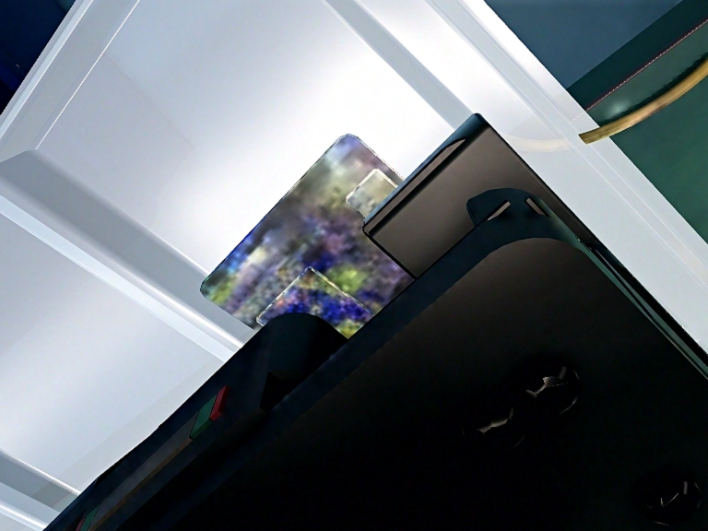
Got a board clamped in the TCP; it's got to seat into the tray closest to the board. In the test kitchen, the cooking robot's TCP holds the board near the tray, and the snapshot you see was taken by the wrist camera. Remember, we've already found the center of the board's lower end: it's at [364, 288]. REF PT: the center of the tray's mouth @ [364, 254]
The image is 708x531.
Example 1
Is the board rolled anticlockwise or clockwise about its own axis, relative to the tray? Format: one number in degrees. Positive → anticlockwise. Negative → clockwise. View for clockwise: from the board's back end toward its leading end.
-1
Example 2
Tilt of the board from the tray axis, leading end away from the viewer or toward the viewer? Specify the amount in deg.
Toward, 5 degrees
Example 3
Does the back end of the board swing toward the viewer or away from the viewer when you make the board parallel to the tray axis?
Toward
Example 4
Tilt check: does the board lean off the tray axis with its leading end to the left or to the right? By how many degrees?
0 degrees
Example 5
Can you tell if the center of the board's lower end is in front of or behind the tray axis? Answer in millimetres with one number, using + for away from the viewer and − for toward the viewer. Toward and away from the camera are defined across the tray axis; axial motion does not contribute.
7.7
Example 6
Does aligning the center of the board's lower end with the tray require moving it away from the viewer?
No
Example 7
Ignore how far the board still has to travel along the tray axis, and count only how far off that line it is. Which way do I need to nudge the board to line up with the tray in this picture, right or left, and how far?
Right, 1.2 mm
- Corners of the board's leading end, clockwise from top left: [347, 127], [526, 287], [376, 409], [195, 289]
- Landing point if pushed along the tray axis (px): [363, 280]
